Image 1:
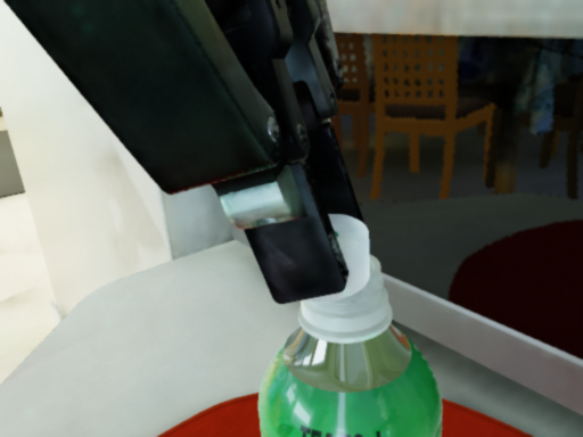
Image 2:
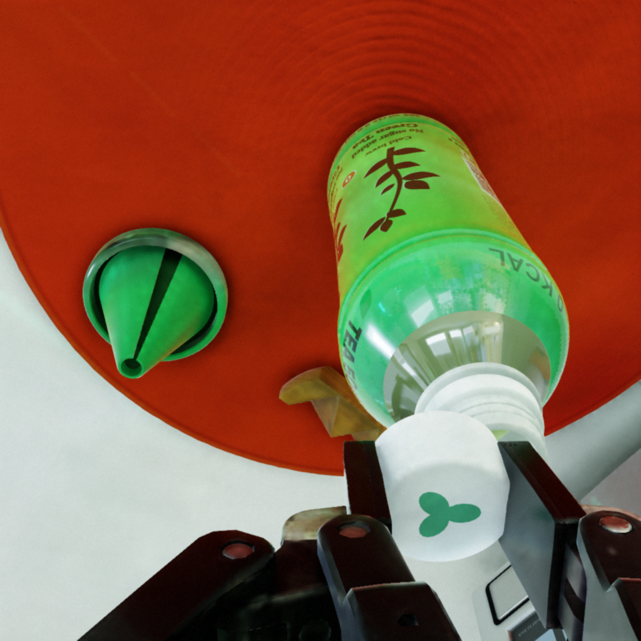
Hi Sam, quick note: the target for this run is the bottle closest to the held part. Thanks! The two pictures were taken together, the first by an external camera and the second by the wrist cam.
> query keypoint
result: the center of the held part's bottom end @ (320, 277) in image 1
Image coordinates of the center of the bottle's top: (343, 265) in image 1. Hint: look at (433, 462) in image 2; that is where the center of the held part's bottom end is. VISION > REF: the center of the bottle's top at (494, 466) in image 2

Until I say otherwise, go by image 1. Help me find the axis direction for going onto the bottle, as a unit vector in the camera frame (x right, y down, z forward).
[0.07, 0.92, 0.39]
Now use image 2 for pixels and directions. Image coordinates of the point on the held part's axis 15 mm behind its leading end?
(443, 509)
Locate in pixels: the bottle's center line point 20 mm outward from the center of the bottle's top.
(514, 528)
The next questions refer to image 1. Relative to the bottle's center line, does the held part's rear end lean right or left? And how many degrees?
Right, 1°
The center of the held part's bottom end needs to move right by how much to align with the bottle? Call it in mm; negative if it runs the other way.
+7.5
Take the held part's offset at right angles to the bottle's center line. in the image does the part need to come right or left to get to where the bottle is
right
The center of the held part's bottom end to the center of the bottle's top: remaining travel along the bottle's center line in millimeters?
3.6 mm
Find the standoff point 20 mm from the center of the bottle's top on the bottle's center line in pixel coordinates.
(340, 210)
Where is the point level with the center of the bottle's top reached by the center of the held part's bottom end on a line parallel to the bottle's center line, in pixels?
(321, 287)
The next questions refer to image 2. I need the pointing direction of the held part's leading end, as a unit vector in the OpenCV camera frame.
[-0.02, -0.51, 0.86]
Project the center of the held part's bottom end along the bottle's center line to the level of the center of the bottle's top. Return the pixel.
(430, 451)
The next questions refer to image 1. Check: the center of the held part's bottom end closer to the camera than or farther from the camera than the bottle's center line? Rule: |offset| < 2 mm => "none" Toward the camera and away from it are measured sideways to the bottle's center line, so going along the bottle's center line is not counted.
Closer
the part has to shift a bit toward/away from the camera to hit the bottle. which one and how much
away, 14.0 mm
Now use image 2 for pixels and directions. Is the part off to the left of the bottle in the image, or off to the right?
It's off to the left.
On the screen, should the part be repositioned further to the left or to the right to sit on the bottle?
It should be repositioned further to the right.
